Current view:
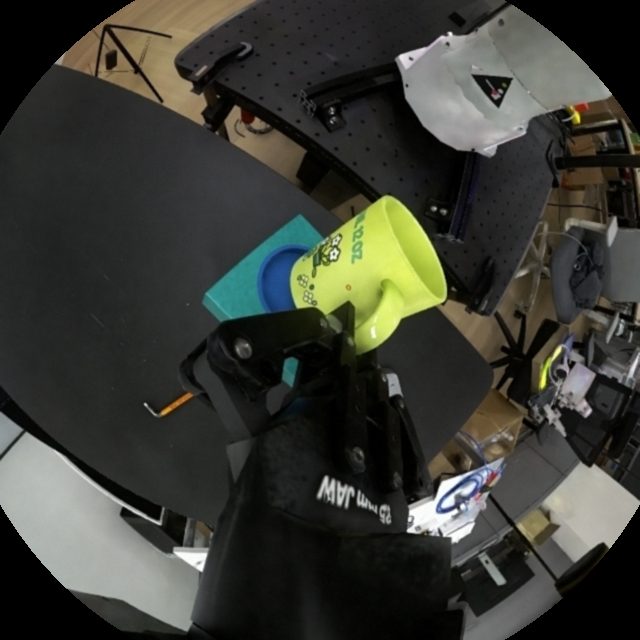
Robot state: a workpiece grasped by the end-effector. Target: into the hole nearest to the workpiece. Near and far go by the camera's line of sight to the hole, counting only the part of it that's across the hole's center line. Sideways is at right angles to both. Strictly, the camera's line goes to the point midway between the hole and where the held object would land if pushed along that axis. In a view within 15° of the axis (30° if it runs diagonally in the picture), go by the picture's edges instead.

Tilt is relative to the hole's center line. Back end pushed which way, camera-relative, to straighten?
Toward the camera.
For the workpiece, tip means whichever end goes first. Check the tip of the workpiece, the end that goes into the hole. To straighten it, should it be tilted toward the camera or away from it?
Away from it
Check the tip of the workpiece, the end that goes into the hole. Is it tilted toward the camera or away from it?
Toward the camera
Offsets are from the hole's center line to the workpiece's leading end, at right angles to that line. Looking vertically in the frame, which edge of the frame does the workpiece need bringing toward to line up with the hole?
The top edge
